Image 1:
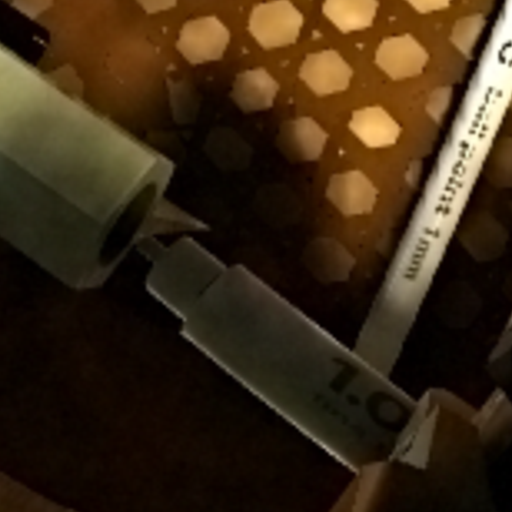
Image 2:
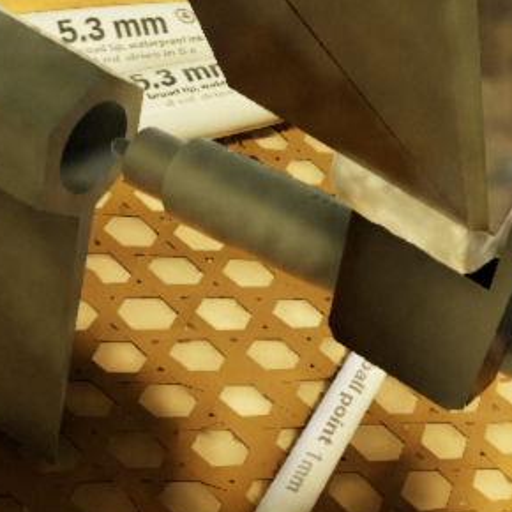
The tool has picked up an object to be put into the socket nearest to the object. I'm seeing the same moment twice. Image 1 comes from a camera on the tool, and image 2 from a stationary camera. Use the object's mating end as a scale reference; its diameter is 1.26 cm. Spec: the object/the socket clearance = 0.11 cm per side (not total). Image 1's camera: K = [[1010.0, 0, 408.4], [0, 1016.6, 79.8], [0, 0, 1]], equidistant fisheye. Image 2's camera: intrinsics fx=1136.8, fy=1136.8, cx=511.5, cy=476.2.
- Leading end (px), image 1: (140, 238)
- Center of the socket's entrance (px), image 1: (127, 225)
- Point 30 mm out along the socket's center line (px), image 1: (306, 345)
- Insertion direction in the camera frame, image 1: [-0.85, -0.53, 0.07]
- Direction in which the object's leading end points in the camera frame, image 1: [-0.79, -0.58, 0.22]
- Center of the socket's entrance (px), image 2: (94, 148)
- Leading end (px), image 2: (113, 143)
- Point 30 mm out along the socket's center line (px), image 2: (275, 251)
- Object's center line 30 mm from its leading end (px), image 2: (290, 228)
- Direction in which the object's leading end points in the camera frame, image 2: [-0.87, -0.44, 0.22]
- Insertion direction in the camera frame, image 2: [-0.87, -0.50, 0.05]
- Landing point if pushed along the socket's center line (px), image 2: (95, 133)
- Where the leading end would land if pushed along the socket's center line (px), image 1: (122, 226)
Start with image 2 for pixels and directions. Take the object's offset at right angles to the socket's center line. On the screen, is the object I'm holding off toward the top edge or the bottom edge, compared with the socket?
top
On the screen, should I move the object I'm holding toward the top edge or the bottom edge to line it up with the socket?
bottom
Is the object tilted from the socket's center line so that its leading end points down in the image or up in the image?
Down
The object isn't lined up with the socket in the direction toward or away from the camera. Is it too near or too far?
Too near
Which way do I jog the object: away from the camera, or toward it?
away
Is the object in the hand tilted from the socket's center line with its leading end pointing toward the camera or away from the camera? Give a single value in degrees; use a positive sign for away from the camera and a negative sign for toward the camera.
9
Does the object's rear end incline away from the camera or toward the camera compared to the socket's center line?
Toward
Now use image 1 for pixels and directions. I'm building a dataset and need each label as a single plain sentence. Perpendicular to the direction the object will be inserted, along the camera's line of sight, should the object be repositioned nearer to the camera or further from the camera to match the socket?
It should be repositioned further from the camera.
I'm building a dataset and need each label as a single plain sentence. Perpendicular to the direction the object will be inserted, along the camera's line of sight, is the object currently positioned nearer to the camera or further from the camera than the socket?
It is positioned nearer to the camera.
